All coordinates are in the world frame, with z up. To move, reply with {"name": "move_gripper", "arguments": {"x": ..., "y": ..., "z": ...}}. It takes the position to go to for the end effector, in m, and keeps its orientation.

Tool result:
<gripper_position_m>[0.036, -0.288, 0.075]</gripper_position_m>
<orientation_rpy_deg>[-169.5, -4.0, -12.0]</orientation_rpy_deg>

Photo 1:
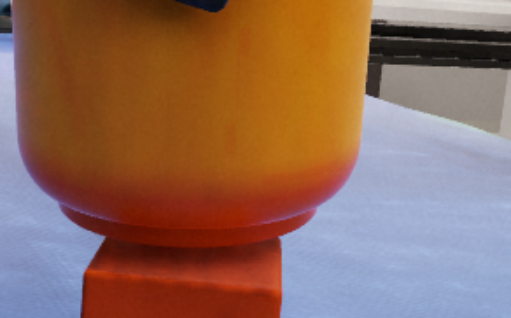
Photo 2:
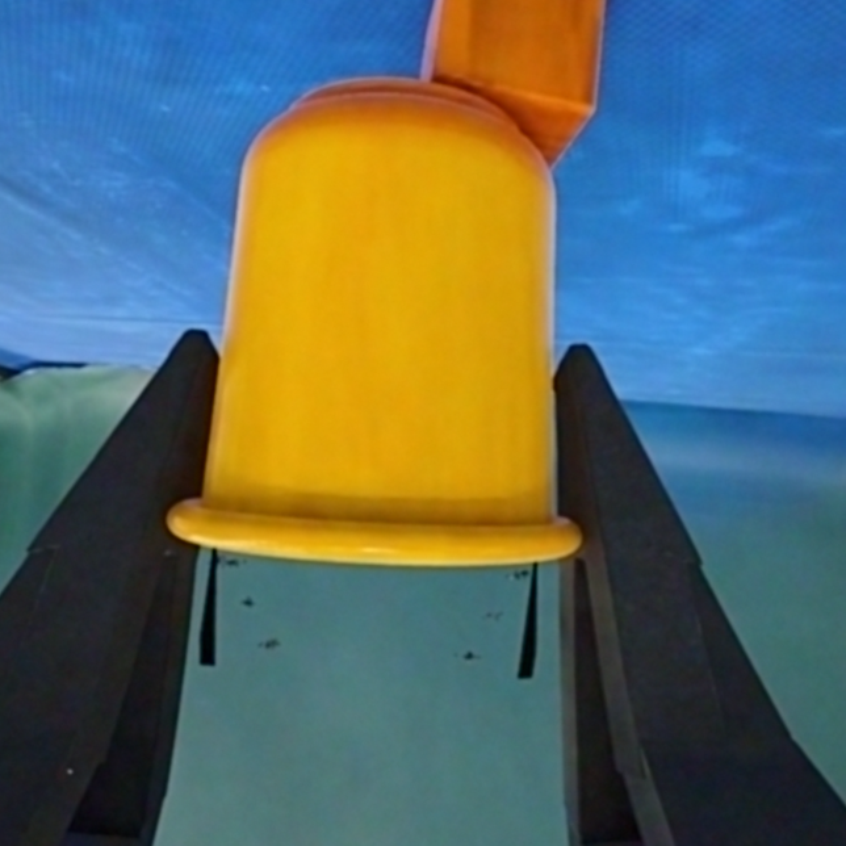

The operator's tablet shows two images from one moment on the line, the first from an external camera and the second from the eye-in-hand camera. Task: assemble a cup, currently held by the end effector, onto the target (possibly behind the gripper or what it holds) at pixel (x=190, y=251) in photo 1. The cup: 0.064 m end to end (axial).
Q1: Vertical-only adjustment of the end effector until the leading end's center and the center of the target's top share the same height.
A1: {"name": "move_gripper", "arguments": {"x": 0.036, "y": -0.288, "z": 0.072}}

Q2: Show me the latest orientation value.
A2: [-169.5, -4.0, -12.0]
